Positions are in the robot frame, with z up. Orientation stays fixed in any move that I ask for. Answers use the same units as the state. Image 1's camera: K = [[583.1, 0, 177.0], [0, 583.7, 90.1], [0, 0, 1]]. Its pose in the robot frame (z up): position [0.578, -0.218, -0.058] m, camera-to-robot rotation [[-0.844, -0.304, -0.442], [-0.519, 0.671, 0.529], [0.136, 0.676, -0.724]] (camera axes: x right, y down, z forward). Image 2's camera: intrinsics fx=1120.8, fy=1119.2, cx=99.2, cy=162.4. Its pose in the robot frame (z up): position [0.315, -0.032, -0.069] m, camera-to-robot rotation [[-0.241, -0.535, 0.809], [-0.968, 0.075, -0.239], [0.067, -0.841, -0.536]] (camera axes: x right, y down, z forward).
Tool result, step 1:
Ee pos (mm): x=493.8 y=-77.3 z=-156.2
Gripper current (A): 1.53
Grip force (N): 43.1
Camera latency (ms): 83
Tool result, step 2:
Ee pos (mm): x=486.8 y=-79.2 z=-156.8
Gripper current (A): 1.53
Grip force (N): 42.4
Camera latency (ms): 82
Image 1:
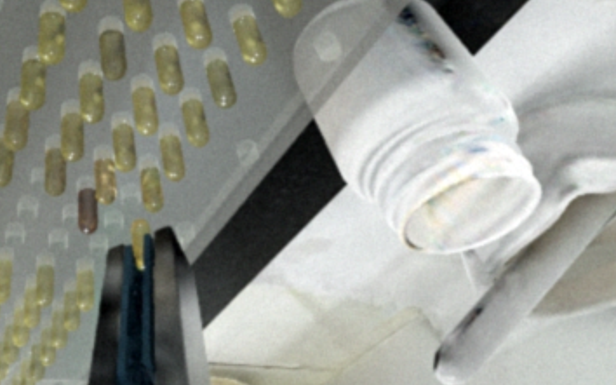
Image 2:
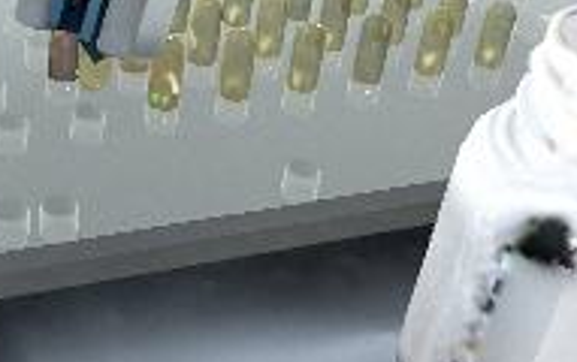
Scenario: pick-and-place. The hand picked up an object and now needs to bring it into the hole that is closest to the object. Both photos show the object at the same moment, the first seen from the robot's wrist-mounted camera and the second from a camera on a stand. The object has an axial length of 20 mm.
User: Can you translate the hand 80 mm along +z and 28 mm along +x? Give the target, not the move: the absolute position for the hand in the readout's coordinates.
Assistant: x=514.8 y=-79.2 z=-76.8
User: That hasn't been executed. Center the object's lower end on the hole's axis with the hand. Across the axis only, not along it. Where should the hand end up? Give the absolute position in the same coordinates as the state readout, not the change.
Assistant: x=489.7 y=-80.1 z=-156.8
